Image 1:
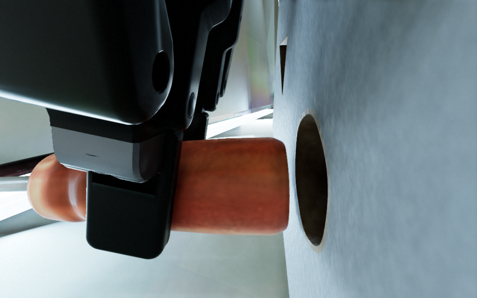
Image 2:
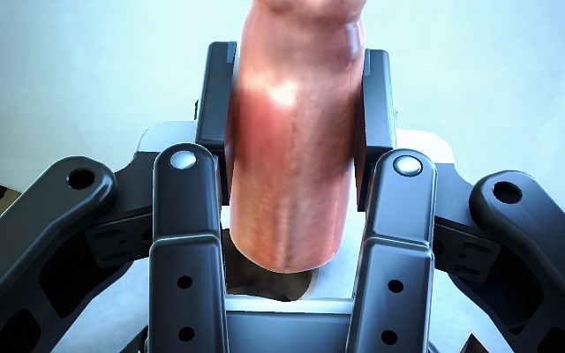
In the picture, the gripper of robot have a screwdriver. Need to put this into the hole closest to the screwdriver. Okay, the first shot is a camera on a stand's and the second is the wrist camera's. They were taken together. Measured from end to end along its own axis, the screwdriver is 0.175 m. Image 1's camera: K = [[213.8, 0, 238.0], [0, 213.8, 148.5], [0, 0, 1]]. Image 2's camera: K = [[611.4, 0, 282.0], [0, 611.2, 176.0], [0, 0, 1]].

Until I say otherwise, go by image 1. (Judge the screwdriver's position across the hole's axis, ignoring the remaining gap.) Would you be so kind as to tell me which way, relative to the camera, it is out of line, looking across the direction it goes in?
Away from the camera
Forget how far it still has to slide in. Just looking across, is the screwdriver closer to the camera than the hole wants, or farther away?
farther away
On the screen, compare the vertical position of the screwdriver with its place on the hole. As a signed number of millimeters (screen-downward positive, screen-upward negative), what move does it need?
-2.0 mm
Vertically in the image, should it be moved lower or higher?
Higher
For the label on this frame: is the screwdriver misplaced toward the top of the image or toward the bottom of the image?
Bottom
